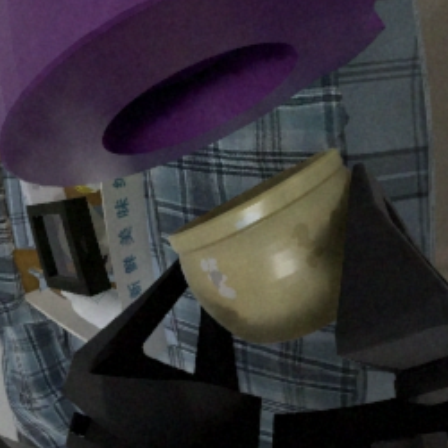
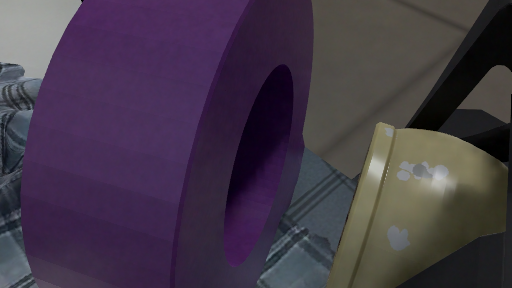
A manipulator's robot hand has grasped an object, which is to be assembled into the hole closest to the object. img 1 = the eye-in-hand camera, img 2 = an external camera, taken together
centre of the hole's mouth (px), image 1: (204, 106)
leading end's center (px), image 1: (250, 192)
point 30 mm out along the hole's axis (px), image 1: (242, 180)
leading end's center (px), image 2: (348, 212)
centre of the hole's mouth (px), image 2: (263, 165)
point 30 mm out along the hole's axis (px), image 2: (341, 185)
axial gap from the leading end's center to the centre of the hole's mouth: 3.48 cm
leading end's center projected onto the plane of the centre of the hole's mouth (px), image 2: (260, 189)
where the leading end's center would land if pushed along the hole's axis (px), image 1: (208, 112)
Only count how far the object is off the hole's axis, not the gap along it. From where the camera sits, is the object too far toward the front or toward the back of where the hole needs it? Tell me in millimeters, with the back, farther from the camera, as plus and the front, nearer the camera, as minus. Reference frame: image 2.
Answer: +4.2 mm
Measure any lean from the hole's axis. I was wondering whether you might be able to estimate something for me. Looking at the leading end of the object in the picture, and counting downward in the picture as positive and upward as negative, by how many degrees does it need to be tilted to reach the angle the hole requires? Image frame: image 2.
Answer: +3°
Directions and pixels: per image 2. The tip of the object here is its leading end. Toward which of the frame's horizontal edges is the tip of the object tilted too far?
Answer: Toward the top edge
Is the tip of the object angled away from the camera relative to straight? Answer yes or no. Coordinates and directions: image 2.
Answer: no
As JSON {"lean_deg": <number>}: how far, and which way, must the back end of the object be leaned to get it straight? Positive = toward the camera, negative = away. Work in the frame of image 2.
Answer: {"lean_deg": 2}
